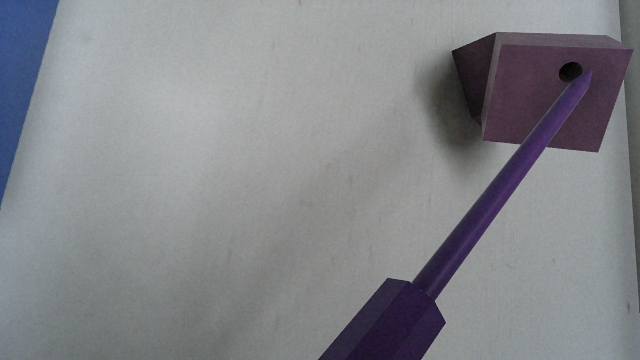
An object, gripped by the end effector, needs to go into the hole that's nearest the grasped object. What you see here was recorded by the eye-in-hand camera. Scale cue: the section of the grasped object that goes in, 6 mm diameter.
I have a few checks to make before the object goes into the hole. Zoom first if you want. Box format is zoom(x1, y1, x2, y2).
zoom(500, 0, 640, 140)
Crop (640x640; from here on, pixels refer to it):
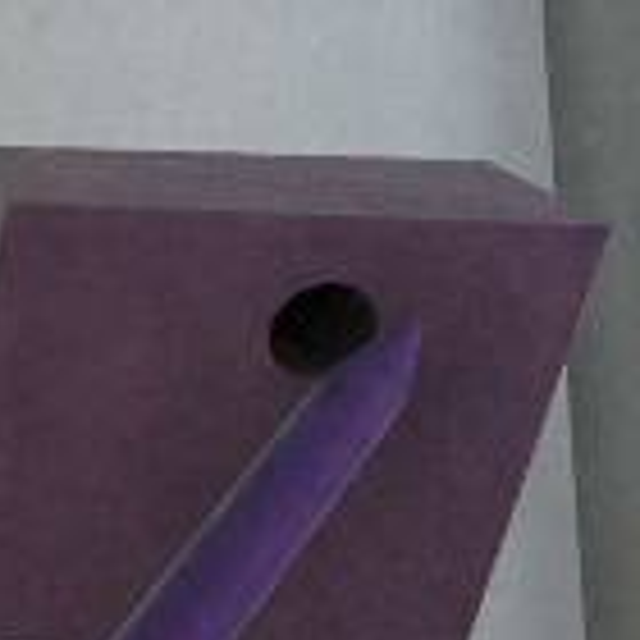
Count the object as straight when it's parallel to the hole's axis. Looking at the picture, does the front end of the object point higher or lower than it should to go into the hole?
higher
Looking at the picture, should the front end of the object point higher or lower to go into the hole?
lower
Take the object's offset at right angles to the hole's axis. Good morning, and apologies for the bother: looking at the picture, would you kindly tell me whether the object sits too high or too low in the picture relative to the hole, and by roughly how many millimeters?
Too high, by 3.2 mm
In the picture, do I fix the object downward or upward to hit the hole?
Fix it downward in the picture.
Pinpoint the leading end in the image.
[411, 327]
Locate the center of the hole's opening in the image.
[322, 330]
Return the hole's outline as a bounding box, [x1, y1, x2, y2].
[268, 282, 377, 377]
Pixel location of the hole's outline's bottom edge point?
[308, 377]
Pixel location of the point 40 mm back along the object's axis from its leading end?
[237, 556]
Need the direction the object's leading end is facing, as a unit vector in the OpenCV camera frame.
[0.66, -0.54, 0.52]
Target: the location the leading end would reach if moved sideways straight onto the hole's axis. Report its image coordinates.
[354, 364]
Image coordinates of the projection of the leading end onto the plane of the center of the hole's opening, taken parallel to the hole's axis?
[375, 296]
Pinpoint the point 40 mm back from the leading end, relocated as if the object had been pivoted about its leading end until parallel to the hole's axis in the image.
[571, 468]
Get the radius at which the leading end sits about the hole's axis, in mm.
4.5 mm
